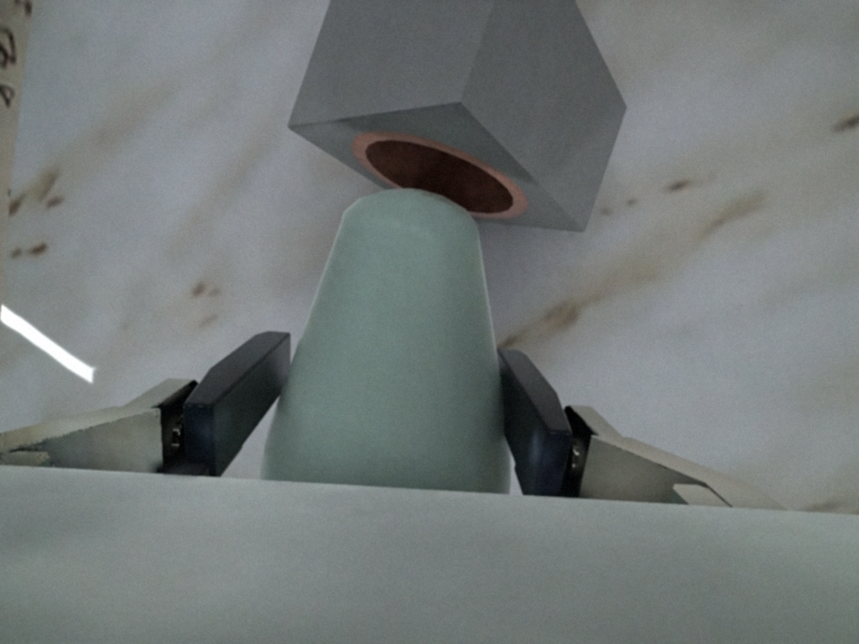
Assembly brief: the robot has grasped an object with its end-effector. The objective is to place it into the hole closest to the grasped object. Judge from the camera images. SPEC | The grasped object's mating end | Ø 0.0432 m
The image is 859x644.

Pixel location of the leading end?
(415, 189)
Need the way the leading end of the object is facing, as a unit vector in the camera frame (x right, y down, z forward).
[0.11, -0.96, -0.25]
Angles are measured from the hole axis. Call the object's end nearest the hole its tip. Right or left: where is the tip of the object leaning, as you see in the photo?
left
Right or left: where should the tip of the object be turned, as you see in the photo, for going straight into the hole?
right
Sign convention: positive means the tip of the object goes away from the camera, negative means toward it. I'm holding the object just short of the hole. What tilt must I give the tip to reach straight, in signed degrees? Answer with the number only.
14
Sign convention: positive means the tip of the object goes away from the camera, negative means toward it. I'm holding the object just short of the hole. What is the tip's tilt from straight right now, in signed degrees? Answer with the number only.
-14
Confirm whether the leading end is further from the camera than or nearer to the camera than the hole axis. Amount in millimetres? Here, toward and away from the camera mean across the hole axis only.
13 mm nearer
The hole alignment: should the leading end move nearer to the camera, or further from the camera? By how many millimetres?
13 mm further
